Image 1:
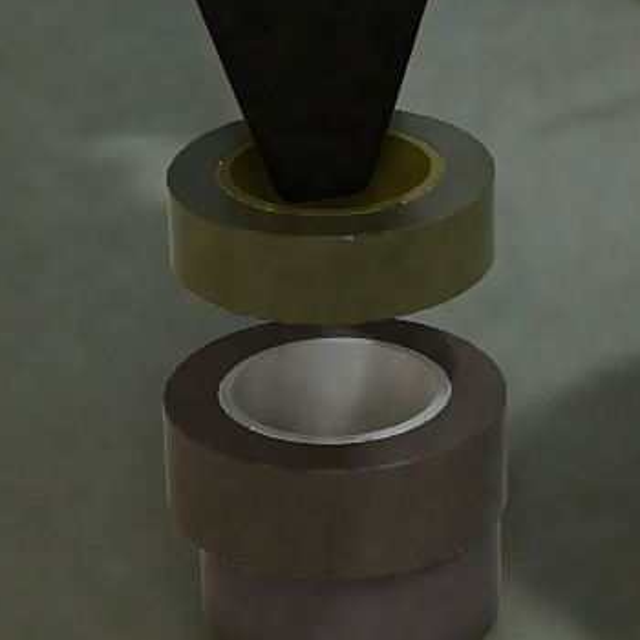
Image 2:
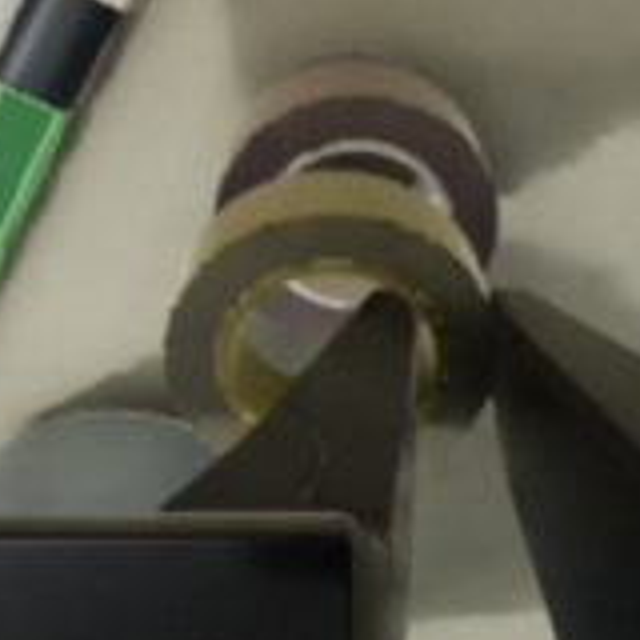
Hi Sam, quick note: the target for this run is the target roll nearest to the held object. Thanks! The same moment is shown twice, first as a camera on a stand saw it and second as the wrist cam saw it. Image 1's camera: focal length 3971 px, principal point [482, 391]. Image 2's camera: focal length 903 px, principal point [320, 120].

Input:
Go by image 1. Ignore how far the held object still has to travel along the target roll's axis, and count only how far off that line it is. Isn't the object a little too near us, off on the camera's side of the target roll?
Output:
Yes
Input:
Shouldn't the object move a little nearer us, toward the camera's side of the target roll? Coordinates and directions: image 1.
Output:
No
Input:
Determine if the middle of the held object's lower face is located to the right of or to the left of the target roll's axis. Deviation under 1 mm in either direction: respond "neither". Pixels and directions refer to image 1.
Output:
neither
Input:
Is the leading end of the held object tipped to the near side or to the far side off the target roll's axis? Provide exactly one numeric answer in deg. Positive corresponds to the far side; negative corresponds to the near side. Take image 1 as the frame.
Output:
0
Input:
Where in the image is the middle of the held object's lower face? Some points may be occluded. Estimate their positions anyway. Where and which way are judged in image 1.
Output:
[333, 255]
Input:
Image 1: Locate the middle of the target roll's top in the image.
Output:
[334, 388]
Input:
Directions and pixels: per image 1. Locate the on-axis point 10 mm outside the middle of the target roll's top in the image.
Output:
[332, 313]
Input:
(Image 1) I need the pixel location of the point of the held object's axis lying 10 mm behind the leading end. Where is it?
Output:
[330, 176]
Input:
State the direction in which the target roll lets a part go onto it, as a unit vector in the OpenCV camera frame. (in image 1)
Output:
[0.01, 0.89, 0.46]
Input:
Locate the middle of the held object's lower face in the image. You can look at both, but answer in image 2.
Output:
[330, 307]
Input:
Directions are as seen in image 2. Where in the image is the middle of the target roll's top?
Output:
[355, 228]
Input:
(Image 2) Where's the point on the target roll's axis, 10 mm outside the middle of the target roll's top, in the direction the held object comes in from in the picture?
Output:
[358, 265]
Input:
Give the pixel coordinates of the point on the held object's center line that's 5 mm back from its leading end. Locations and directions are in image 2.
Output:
[331, 330]
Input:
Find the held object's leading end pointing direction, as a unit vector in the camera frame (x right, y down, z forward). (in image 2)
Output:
[0.00, -0.37, 0.93]
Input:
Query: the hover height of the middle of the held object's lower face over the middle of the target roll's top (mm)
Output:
19.3
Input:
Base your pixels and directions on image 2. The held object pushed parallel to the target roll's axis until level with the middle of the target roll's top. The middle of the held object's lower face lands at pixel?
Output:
[329, 230]
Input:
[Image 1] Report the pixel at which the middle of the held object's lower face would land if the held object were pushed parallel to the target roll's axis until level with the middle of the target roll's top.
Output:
[337, 402]
